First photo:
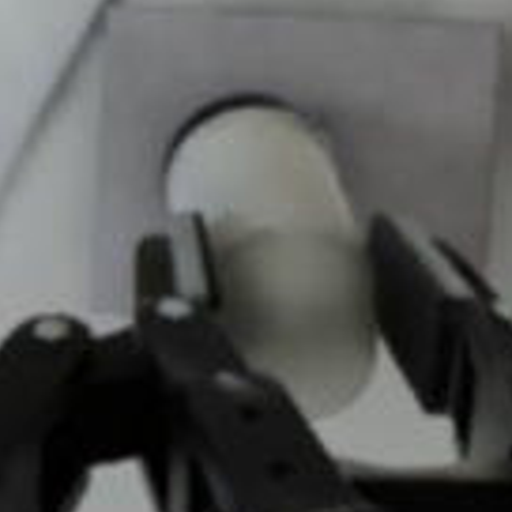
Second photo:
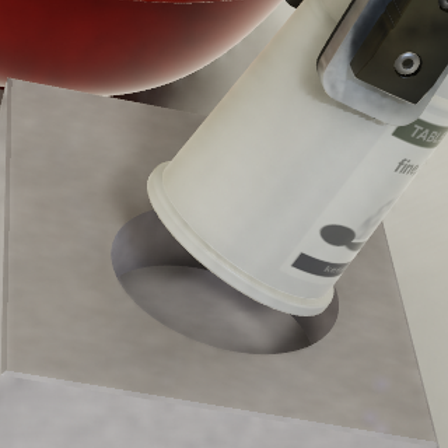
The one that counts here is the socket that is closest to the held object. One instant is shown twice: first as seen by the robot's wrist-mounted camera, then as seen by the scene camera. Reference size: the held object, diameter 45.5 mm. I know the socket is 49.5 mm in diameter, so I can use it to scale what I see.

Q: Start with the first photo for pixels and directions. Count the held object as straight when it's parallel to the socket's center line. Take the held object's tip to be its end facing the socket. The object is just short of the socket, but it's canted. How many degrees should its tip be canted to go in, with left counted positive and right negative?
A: -5°

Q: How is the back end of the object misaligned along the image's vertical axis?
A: Tilted down

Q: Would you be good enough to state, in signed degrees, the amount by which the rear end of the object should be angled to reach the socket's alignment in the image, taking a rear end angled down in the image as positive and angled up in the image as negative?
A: -20°

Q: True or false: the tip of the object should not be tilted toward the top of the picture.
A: True
